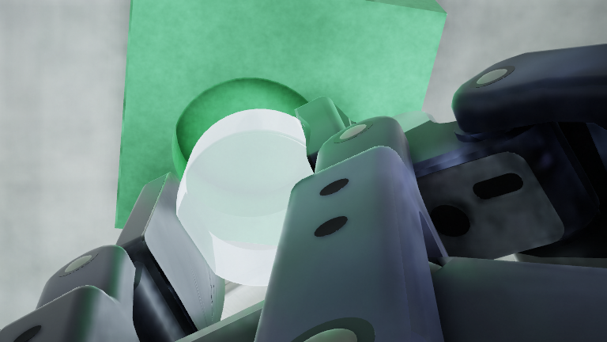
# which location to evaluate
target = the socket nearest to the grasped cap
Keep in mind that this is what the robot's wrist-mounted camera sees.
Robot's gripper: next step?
Swing the grasped cap's rear end 11° away from the camera, pivoting on its leading end. Move the grasped cap 2 mm left. Then push it straight in.
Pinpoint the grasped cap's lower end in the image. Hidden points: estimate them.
[260, 181]
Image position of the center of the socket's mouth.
[250, 150]
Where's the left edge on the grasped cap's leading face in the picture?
[185, 183]
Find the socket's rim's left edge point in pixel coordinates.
[171, 152]
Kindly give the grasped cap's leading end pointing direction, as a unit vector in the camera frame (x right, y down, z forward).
[-0.06, -0.28, 0.96]
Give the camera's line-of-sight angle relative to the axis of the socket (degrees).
26
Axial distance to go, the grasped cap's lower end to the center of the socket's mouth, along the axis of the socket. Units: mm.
15 mm
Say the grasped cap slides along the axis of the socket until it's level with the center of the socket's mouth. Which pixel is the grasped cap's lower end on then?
[259, 149]
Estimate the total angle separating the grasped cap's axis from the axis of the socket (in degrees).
11
